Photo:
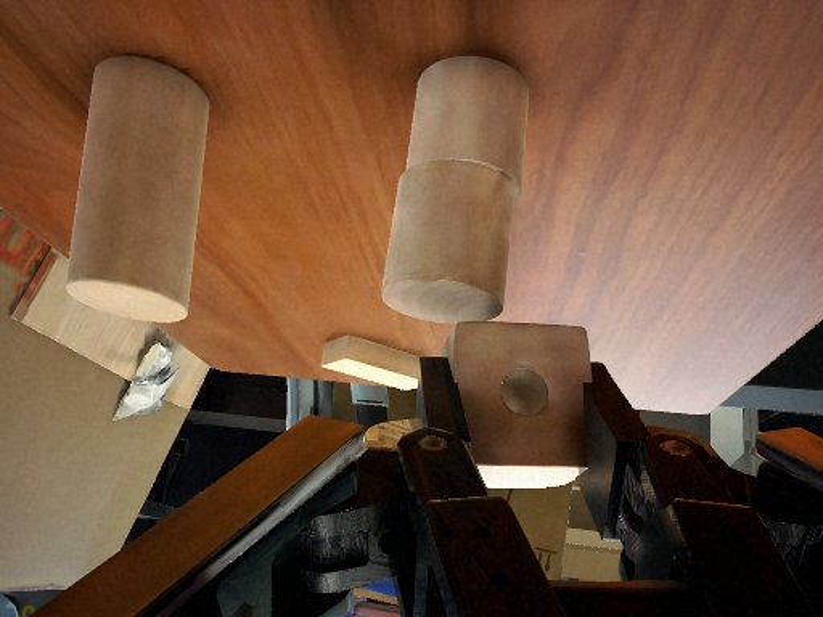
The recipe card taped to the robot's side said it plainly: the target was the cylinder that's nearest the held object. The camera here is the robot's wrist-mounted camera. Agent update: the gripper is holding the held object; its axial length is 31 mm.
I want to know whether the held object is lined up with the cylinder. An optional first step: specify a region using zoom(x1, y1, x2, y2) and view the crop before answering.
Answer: zoom(360, 200, 750, 590)
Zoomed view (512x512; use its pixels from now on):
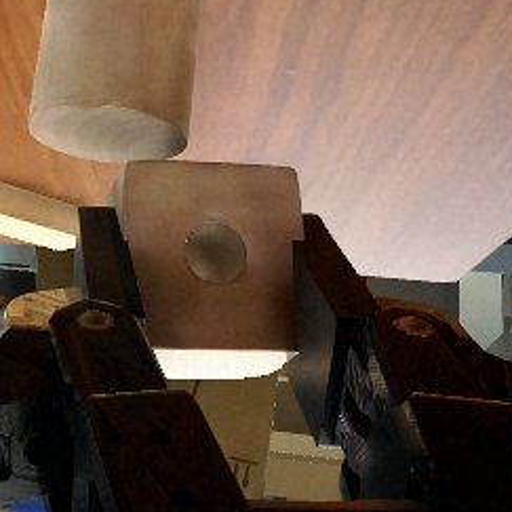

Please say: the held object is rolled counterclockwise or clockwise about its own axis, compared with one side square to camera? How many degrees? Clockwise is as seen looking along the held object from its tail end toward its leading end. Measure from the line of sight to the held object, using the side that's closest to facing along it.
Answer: 13° clockwise

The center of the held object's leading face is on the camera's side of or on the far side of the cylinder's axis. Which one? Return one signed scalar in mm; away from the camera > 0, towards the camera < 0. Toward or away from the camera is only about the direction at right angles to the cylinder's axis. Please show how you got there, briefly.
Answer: Leading end at (192, 189), cylinder at (107, 137)
Gap along the axis ≈ 7.7 mm
Pushed straight on, it lands at (195, 148)
Its miss has a component of 2.3 px away from the camera
Scale that way ≈ 1.9 px/mm
Offset = 2.3 / 1.9 = 1.2 mm
Answer: 1.2

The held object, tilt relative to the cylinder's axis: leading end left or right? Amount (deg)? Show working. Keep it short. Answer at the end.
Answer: Leading end at (192, 189)
30 mm back along its center line: (198, 363)
If it were straight, that would be at (178, 363)
The difference has a component of 19.9 px right
At about 6.15 px/mm, that's 19.9 / 6.15 = 3.2 mm
Its tail end leans asin(3.2 / 30) = 6° that way, so its leading end points left
Answer: 6° left

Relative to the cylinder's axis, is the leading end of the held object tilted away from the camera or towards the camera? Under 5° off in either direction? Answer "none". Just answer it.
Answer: none
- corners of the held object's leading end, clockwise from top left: (122, 156), (299, 165), (251, 217), (98, 210)
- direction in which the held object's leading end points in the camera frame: [0.01, -0.93, 0.37]
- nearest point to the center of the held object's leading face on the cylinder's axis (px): (102, 178)
